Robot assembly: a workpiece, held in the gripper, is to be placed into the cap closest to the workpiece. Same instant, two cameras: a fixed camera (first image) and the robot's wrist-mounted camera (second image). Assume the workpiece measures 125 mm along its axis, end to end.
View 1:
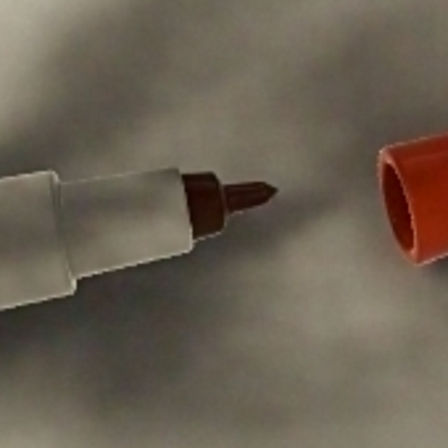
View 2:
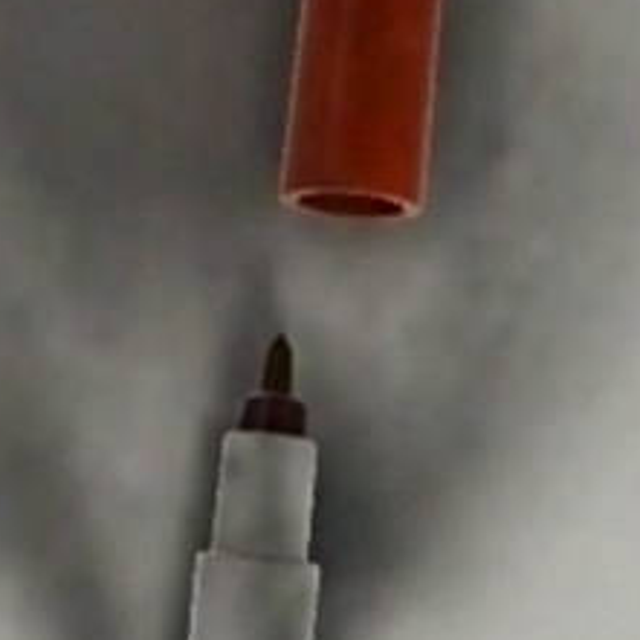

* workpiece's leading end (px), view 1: (280, 189)
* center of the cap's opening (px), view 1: (397, 207)
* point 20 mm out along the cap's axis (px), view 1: (248, 248)
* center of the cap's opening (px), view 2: (350, 205)
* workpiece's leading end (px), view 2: (282, 331)
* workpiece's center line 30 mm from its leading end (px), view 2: (255, 591)
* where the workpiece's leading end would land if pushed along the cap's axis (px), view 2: (294, 196)
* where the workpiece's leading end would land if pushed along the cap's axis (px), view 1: (381, 163)
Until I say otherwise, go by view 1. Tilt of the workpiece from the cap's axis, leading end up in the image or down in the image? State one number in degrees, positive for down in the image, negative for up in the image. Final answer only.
4
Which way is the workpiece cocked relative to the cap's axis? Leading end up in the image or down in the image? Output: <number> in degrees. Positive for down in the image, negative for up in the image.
4
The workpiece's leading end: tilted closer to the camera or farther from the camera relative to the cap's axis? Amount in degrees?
farther, 4°
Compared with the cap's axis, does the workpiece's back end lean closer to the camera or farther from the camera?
closer
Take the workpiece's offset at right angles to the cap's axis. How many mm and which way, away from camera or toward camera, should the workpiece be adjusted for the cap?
2.3 mm toward the camera.
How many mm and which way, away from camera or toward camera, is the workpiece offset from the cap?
2.3 mm away from the camera.
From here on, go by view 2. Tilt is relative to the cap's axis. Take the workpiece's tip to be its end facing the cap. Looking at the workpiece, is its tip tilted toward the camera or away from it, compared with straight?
away
